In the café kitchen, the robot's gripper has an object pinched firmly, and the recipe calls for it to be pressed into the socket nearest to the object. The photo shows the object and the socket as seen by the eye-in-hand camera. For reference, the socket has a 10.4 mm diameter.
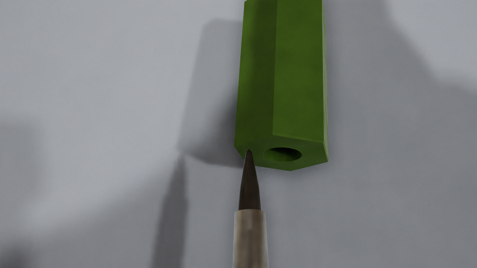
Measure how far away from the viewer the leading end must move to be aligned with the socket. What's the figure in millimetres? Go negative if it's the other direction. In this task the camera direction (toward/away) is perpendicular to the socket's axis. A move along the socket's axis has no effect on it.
6.1
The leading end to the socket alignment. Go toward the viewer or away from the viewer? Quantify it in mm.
Away, 6.1 mm
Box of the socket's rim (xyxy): [263, 147, 301, 161]
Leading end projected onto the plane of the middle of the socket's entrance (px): x=249, y=144
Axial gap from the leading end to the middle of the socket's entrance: 1.2 mm
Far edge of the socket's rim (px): x=281, y=161
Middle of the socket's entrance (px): x=282, y=154
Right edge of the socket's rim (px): x=301, y=155
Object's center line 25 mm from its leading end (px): x=250, y=246
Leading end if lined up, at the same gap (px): x=282, y=158
